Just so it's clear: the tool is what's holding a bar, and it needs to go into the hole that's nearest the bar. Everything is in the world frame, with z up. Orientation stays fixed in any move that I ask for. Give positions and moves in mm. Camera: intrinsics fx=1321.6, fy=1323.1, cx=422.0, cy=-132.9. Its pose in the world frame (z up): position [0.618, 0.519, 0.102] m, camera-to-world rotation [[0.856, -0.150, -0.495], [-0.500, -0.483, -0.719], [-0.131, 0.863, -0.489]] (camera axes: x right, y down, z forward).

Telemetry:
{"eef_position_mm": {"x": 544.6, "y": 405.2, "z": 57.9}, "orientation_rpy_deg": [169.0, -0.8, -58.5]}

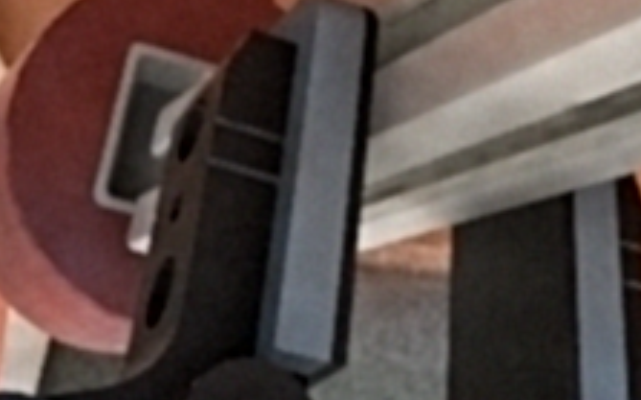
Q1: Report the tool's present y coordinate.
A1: 405.2 mm

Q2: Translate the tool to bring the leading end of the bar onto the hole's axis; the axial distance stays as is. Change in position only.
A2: {"x": -1.8, "y": 3.0, "z": -8.0}
